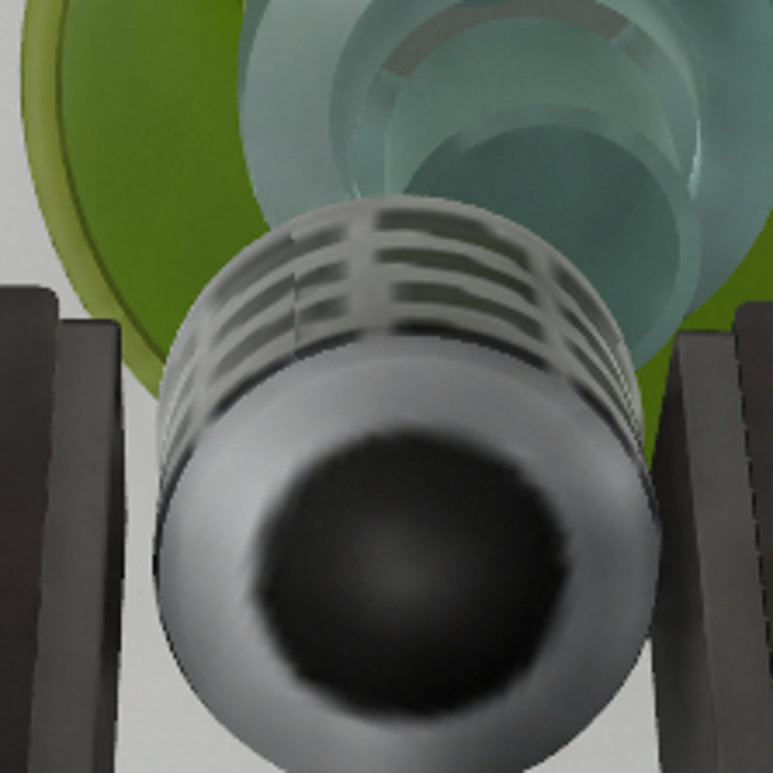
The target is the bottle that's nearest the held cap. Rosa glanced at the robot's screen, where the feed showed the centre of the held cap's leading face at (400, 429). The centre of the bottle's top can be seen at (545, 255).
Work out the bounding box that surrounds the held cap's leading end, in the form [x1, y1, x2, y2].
[156, 195, 640, 652]
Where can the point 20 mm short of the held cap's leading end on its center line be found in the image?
(410, 554)
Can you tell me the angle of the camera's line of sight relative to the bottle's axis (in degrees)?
20 degrees
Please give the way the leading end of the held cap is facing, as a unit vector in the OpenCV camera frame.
[-0.10, -0.32, 0.94]
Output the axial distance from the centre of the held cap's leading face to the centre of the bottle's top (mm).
23.5 mm
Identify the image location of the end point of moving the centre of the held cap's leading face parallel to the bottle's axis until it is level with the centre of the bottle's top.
(391, 287)
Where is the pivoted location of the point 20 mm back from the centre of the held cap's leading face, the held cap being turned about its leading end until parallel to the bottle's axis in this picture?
(410, 581)
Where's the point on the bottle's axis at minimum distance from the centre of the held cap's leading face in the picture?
(574, 393)
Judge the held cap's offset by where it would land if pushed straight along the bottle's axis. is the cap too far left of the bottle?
yes
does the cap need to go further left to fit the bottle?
no
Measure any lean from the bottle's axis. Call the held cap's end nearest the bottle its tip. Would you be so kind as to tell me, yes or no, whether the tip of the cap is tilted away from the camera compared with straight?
Yes
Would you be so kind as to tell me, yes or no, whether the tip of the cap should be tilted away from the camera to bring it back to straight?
No
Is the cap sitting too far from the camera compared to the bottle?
Yes
